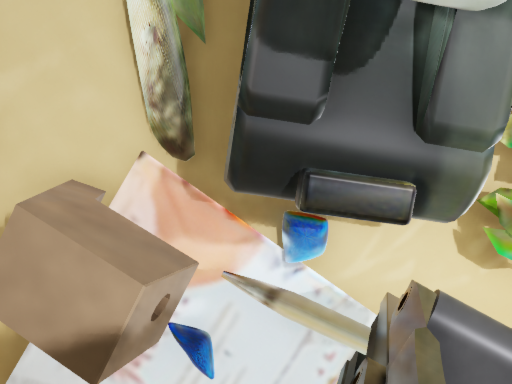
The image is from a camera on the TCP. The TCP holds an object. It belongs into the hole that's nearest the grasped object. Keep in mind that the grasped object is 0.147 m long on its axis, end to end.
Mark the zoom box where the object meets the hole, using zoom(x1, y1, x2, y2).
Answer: zoom(100, 120, 310, 330)
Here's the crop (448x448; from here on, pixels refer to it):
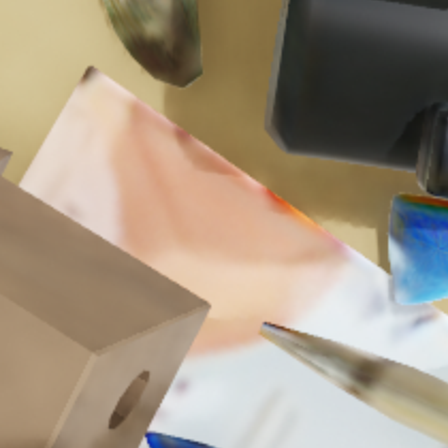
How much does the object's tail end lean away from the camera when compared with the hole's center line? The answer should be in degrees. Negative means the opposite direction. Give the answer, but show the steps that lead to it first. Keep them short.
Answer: If it were straight, the object would be seen about 79° from end-on
It's seen about 92° from end-on
Its tail end leans 92 - 79 = 13° further from the camera, so its leading end points nearer to the camera
Final answer: 13
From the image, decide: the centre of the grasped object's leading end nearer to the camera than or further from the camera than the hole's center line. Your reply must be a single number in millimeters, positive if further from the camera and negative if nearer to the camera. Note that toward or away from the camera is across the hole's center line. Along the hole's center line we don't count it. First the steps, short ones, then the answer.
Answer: Leading end at x=261, y=327, hole at x=129, y=399
Gap along the axis ≈ 7.6 mm
Pushed straight in, it lands at x=217, y=300
Its miss has a component of 21.2 px further from the camera
Scale that way ≈ 1.7 px/mm
Offset = 21.2 / 1.7 = 12.5 mm
Final answer: 12.5
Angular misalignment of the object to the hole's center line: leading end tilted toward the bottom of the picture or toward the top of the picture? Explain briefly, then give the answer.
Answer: Leading end at x=261, y=327
20 mm back along its center line: x=386, y=385
If it were straight, that would be at x=380, y=399
The difference has a component of 17.0 px toward the top of the picture
At about 7.06 px/mm, that's 17.0 / 7.06 = 2.4 mm
Its tail end leans asin(2.4 / 20) = 7° that way, so its leading end points toward the bottom of the picture
Final answer: Down
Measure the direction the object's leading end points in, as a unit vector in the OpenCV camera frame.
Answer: [-0.90, -0.43, -0.02]
